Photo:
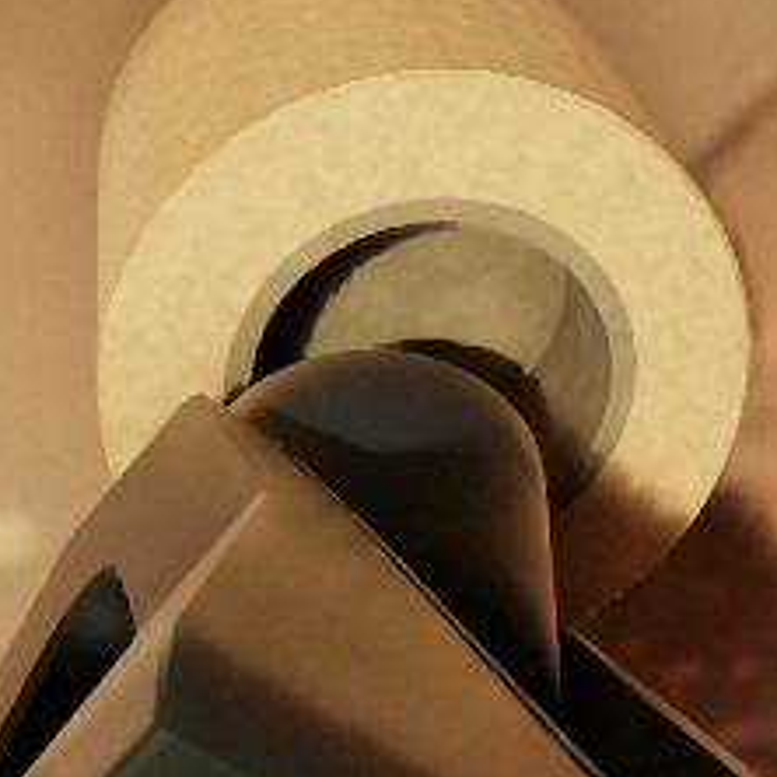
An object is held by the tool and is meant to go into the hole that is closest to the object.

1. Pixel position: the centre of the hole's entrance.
(432, 387)
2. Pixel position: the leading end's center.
(367, 488)
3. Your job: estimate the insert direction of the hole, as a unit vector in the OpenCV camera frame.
[-0.15, -0.37, 0.92]
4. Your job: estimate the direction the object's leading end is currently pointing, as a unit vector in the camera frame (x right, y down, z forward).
[-0.05, -0.47, 0.88]
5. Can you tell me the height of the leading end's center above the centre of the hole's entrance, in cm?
0.3
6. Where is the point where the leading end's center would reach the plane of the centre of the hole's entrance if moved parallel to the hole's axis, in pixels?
(363, 468)
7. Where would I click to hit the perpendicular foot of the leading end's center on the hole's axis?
(437, 405)
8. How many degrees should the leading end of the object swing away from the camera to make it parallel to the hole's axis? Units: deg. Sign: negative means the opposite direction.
5
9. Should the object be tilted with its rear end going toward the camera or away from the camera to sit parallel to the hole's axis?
toward
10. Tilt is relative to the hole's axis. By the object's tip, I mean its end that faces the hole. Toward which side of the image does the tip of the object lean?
Right
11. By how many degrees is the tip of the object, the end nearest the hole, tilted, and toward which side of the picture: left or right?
7° to the right
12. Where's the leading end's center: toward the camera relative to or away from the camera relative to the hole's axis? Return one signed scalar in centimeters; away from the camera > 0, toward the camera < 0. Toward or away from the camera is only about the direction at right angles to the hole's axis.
0.4
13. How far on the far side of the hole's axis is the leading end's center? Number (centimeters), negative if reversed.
0.4
